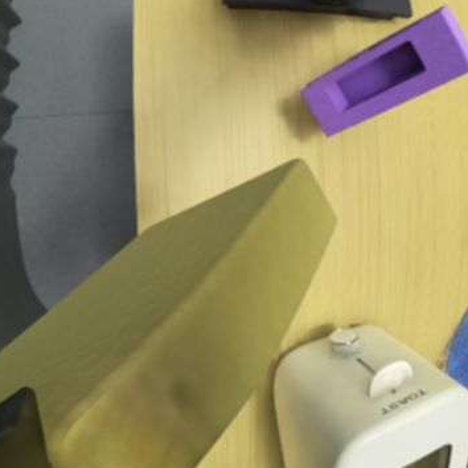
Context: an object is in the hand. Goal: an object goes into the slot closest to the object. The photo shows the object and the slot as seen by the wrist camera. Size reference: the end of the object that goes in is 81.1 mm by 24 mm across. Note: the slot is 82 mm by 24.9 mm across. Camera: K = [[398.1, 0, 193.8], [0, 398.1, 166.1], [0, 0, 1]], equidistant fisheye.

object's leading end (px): x=232, y=221
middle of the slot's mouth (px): x=372, y=78
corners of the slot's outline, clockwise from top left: x=323, y=87, x=409, y=39, x=427, y=70, x=339, y=113
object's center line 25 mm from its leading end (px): x=198, y=260
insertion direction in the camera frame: [0.64, -0.45, 0.62]
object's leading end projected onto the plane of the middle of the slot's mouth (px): x=381, y=76

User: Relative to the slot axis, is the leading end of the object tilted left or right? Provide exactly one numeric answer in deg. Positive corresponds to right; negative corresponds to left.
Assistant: -9.0

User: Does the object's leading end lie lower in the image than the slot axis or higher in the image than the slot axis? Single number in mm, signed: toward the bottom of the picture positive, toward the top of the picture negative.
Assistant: -4.3

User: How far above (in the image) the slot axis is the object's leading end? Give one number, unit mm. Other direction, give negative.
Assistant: 4.3

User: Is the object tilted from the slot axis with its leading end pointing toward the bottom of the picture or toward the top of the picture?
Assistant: down

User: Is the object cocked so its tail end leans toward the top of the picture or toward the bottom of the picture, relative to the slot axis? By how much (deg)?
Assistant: 7.4° up
